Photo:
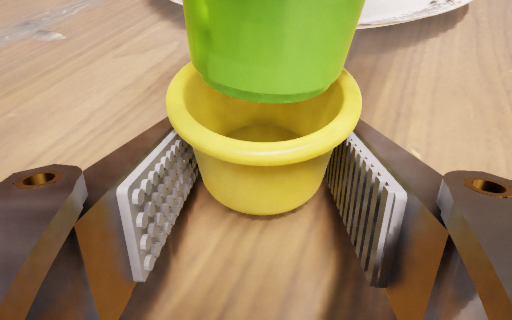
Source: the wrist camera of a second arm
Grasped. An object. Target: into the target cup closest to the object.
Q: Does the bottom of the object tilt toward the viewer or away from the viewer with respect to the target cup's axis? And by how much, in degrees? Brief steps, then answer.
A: Bottom at (265, 68)
10 mm back along its center line: (268, 31)
If it were straight, that would be at (266, 32)
The difference has a component of 1.8 px away from the viewer
At about 1.79 px/mm, that's 1.8 / 1.79 = 1.0 mm
Its back end leans asin(1.0 / 10) = 6° that way, so its bottom points toward the viewer
Final answer: 6° toward
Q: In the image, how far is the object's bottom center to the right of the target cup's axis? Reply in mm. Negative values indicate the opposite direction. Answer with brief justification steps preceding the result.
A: Bottom at (265, 68), target cup at (263, 85)
Gap along the axis ≈ 4.7 mm
Pushed straight in, it lands at (265, 84)
Its miss has a component of 1.5 px to the right
Scale that way ≈ 3.53 px/mm
Offset = 1.5 / 3.53 = 0.4 mm
Final answer: 0.4
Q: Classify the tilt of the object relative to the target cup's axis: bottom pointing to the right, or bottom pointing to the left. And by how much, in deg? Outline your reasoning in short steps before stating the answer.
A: Bottom at (265, 68)
10 mm back along its center line: (268, 31)
If it were straight, that would be at (266, 32)
The difference has a component of 2.9 px to the right
At about 4.02 px/mm, that's 2.9 / 4.02 = 0.7 mm
Its back end leans asin(0.7 / 10) = 4° that way, so its bottom points to the left
Final answer: 4° left
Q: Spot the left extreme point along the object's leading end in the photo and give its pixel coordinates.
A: (198, 63)
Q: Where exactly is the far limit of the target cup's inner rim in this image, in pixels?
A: (264, 46)
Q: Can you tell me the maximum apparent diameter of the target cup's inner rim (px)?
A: 163
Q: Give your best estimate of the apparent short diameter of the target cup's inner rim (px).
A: 93
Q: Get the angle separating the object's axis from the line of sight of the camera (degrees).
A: 65
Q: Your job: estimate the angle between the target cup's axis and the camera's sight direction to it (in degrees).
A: 57
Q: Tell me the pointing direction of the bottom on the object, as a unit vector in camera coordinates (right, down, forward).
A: [-0.07, 0.74, 0.66]
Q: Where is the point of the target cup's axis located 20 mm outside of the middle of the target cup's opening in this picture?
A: (264, 11)
